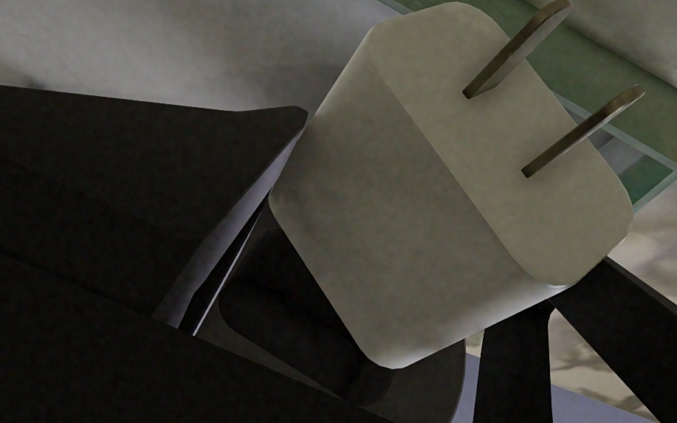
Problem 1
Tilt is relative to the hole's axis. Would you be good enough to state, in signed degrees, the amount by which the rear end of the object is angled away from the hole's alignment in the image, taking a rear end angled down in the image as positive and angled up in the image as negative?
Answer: +2°

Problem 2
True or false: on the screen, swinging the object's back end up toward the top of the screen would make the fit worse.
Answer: False

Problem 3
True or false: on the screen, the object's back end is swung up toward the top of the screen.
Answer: False

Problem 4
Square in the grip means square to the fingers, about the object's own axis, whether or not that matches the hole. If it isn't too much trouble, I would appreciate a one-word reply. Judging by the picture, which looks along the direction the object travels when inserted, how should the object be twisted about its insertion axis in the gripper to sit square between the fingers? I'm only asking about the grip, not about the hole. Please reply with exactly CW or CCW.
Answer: CCW

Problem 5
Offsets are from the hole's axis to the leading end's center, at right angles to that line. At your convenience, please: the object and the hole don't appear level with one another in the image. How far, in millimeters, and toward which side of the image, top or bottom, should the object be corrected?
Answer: Toward the bottom, 1.4 mm

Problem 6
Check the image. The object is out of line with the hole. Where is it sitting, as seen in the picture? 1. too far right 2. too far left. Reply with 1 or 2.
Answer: 2

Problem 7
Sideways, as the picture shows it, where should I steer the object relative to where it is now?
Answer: Further right

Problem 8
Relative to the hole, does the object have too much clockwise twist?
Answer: Yes.

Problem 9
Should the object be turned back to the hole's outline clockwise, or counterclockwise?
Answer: counterclockwise

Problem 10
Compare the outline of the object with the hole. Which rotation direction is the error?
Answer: Clockwise
